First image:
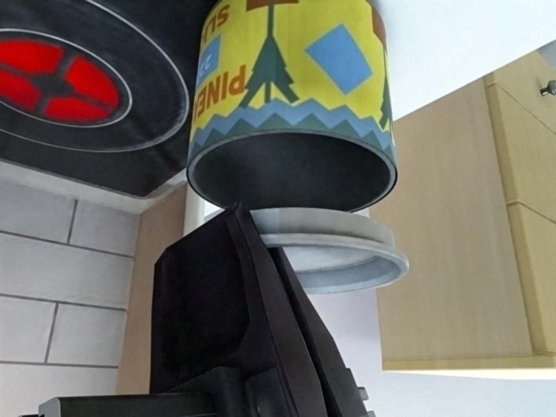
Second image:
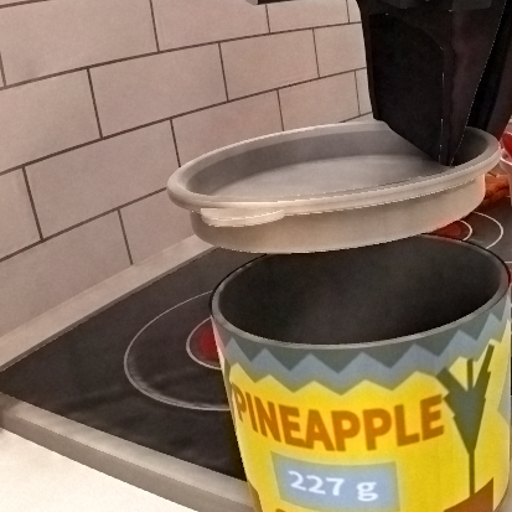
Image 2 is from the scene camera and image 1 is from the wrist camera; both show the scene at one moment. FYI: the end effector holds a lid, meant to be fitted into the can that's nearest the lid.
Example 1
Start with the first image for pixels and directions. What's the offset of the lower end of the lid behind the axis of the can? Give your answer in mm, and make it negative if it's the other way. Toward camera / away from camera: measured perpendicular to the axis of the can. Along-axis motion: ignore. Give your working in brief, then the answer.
The first image: leading end at [292, 242], can at [290, 184]
The second image: leading end at [337, 200], can at [358, 279]
Let g be the gap along the axis, d the offset away from the first image's camera, and s the offset to the right in the first image
s ≈ 0.8 mm
In the first image it looks 17.1 mm out along the axis: 0.91 g + 0.42 d = 17.1
In the second image it looks -2.7 mm across the axis (right is positive): -0.99 d + 0.14 s = -2.7
Solving: g = 17.5 mm, d = 2.8 mm
So: +2.8
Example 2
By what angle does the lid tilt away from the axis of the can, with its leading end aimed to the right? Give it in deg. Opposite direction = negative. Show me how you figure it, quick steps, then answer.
Leading end at [292, 242]
10 mm back along its center line: [292, 275]
If it were straight, that would be at [292, 275]
The difference has a component of 0.6 px to the right
At about 3.48 px/mm, that's 0.6 / 3.48 = 0.2 mm
Its tail end leans asin(0.2 / 10) = 1° that way, so its leading end points to the left
So: -1
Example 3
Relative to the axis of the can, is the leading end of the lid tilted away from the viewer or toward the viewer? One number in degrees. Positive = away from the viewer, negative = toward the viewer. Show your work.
If it were straight, the lid would be seen about 72° from end-on
It's seen about 73° from end-on
Its tail end leans 73 - 72 = 1° away from the viewer, so its leading end points toward the viewer
So: -1
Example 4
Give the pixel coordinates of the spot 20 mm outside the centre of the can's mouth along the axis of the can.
[290, 247]
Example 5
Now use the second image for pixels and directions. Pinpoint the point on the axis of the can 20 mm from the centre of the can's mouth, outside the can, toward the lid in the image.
[349, 186]
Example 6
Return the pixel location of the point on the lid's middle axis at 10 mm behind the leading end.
[331, 151]
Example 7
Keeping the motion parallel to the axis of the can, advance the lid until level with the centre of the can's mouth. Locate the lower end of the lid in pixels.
[346, 282]
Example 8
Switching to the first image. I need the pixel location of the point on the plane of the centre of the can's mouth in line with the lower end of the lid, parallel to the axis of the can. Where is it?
[293, 188]
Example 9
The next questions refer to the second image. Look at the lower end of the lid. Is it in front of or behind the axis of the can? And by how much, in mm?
1.1 mm in front
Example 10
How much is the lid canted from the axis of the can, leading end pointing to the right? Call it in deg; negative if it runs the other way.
+1
